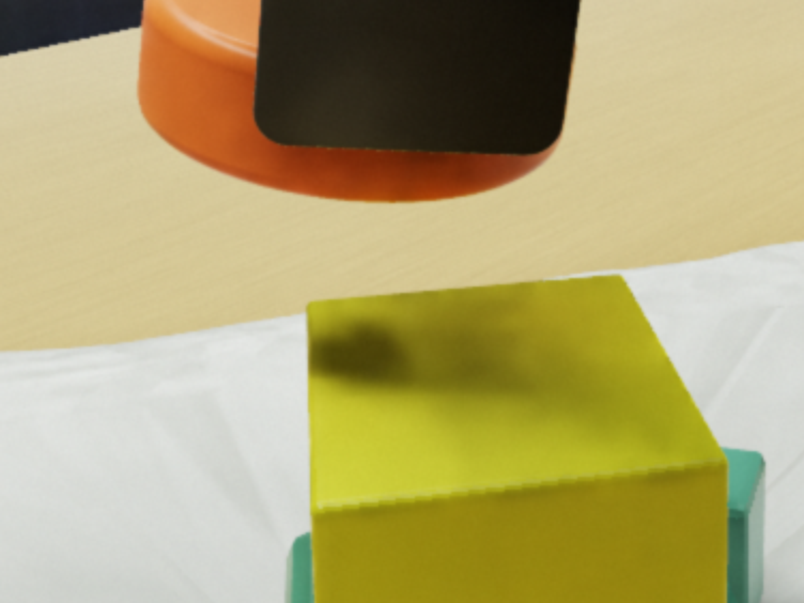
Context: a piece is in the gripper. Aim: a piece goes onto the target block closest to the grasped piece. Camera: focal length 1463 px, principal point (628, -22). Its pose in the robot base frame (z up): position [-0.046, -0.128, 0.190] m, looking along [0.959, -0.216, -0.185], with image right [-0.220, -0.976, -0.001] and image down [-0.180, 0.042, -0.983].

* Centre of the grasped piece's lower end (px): (354, 118)
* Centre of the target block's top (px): (493, 368)
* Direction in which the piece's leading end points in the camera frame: [-0.16, 0.95, 0.27]
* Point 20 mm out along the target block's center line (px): (488, 129)
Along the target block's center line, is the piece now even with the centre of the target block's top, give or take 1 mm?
No
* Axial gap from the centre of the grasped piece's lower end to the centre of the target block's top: 17.4 mm
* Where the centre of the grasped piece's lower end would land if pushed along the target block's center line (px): (361, 307)
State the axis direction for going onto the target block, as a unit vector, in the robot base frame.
[0.00, 0.00, -1.00]
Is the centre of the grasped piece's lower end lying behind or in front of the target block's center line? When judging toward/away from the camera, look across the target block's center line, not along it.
Behind
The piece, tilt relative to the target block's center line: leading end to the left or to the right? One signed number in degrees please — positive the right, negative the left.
-8
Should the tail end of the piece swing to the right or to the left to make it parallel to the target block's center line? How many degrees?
8 deg left
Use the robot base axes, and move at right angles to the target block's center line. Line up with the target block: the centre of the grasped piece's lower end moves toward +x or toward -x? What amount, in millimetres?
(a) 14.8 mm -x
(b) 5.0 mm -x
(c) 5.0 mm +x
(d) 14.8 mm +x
a
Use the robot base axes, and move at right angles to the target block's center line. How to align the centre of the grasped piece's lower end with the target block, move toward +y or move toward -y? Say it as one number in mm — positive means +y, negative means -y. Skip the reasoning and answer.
-9.8
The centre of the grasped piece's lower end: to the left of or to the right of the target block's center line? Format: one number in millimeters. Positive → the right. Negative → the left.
-10.8
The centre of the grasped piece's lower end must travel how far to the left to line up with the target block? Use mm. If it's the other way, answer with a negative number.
-10.8
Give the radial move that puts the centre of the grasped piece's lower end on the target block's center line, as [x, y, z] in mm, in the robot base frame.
[-14.8, -9.8, 0.0]
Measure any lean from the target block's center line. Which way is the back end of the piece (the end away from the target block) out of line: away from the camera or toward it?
Toward it
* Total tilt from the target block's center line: 10 deg
